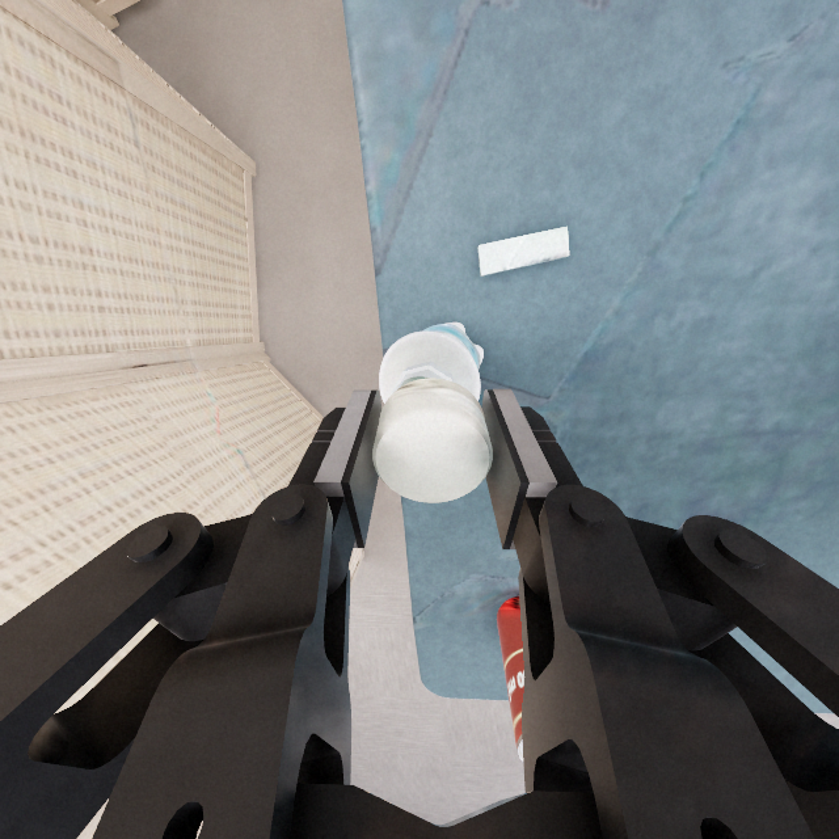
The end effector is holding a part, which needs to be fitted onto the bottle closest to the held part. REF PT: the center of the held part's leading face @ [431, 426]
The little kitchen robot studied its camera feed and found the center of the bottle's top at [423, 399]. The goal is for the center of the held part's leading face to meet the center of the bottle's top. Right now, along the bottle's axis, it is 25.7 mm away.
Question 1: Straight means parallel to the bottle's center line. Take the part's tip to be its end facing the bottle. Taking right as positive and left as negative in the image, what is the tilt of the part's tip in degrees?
-4°
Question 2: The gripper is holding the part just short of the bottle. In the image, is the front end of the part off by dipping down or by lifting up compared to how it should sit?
up
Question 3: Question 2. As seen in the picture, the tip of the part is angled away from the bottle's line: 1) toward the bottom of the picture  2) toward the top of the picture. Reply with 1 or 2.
2
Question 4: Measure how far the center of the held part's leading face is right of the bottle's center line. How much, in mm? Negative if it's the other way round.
5
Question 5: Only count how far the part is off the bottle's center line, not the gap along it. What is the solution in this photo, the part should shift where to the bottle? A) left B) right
A
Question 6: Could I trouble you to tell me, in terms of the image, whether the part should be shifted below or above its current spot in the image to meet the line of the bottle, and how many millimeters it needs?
Above, 2 mm
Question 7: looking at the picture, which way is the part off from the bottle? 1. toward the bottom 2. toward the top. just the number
1
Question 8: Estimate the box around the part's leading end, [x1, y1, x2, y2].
[380, 378, 484, 467]
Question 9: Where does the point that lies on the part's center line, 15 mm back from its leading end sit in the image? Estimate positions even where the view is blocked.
[432, 457]
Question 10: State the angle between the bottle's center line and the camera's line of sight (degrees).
15°
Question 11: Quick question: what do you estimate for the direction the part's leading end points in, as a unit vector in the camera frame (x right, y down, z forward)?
[0.03, -0.51, 0.86]
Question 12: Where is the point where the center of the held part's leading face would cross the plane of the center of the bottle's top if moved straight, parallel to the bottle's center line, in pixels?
[436, 405]
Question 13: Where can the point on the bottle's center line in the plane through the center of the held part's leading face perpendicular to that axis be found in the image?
[415, 419]
